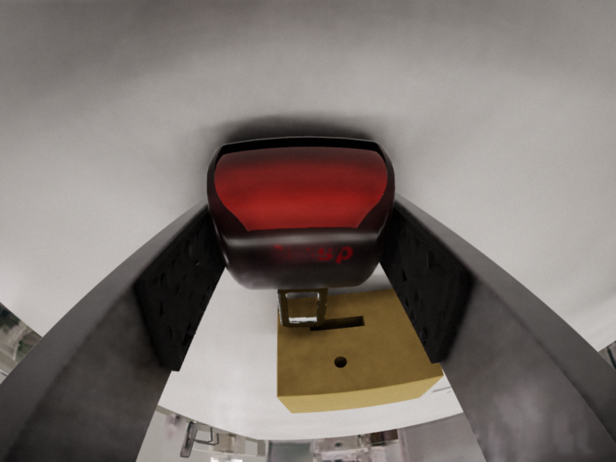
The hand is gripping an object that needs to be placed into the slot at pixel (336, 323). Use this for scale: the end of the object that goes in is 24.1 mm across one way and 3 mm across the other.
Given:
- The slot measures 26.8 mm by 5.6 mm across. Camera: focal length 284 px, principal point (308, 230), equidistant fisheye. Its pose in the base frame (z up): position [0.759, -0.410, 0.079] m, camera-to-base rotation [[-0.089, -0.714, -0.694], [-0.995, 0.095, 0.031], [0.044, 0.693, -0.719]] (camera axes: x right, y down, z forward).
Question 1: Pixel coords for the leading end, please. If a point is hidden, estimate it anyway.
(302, 325)
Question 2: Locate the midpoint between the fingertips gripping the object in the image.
(301, 229)
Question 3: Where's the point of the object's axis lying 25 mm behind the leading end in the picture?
(302, 294)
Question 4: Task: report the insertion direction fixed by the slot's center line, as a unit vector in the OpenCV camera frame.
[0.09, 0.71, 0.69]
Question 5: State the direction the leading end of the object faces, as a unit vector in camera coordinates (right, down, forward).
[-0.01, 0.75, 0.66]
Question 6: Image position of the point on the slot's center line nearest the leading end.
(336, 322)
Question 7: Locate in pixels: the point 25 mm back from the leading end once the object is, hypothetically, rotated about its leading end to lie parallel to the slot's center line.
(296, 297)
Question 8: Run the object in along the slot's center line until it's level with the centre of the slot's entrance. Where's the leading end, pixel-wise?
(303, 326)
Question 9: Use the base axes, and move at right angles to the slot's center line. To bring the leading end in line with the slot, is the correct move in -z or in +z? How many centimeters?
0.0 cm
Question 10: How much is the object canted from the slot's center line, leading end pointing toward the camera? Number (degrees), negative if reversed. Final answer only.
2
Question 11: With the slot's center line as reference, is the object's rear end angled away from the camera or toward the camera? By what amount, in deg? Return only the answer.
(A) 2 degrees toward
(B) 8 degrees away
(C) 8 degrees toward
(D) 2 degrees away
D
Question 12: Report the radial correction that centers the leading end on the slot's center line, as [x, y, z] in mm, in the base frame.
[0.0, -15.9, 0.1]
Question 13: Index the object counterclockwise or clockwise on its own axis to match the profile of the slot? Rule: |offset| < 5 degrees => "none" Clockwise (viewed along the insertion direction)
none
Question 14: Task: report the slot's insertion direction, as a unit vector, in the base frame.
[-1.00, 0.00, 0.00]
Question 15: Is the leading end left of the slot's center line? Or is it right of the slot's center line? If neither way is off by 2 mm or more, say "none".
left
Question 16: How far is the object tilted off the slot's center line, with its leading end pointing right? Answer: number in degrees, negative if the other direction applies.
-6
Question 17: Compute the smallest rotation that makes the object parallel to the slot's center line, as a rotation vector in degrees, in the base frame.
[0, -3, 6]
